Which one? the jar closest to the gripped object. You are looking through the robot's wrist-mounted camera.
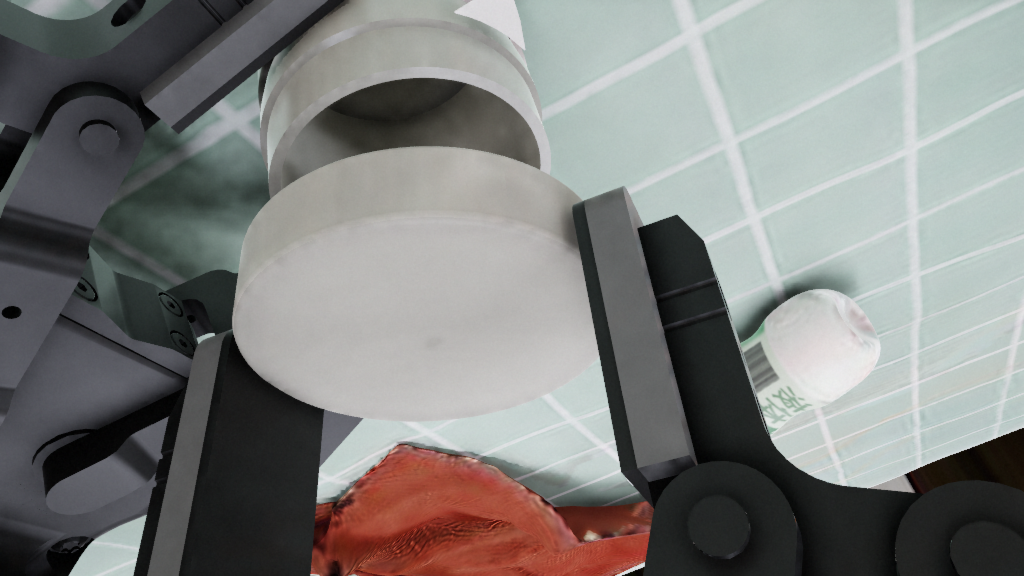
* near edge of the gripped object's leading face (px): (402, 145)
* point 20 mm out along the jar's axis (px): (434, 280)
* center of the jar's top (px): (415, 186)
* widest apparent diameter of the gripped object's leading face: 364 px
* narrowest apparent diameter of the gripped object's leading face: 219 px
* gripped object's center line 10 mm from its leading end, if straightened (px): (439, 330)
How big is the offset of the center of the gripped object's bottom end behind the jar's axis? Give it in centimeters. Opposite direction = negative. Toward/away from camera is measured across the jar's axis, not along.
+0.06
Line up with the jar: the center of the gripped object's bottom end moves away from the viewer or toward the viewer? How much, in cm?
0.06 cm toward
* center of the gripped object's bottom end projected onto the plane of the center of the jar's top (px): (412, 189)
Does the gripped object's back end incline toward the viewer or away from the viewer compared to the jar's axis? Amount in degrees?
2 deg away
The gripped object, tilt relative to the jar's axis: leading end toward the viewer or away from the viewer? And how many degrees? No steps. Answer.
2 deg toward
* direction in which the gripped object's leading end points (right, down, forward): [-0.10, -0.81, 0.58]
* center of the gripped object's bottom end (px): (429, 276)
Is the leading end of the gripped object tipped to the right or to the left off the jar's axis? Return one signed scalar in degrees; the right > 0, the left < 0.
+7
